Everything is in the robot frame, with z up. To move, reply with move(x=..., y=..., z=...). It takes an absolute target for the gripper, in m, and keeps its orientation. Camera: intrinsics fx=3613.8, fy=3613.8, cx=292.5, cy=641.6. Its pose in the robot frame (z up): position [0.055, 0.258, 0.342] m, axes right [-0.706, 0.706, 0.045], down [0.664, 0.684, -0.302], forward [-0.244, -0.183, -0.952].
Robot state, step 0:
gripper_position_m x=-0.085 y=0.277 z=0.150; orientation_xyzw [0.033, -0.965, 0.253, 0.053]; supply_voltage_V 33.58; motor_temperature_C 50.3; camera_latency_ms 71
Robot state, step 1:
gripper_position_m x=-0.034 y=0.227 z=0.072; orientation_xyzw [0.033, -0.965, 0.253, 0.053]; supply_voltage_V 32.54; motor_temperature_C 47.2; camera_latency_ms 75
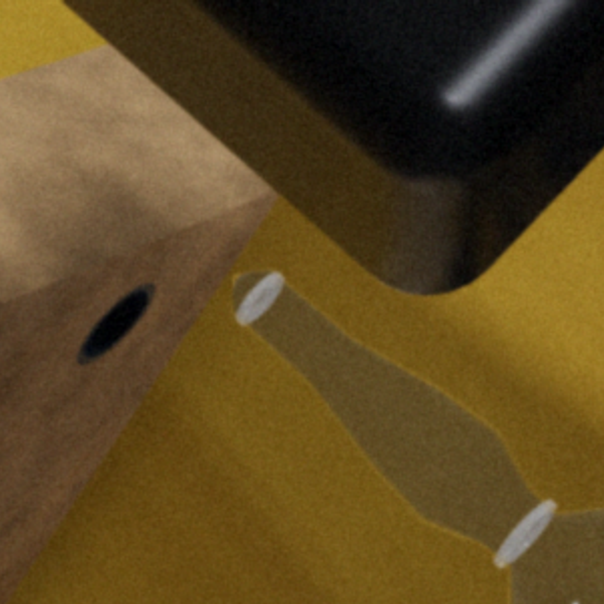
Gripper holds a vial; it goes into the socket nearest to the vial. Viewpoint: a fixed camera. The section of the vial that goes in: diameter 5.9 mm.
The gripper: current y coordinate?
0.227 m
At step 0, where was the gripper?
x=-0.085 y=0.277 z=0.150
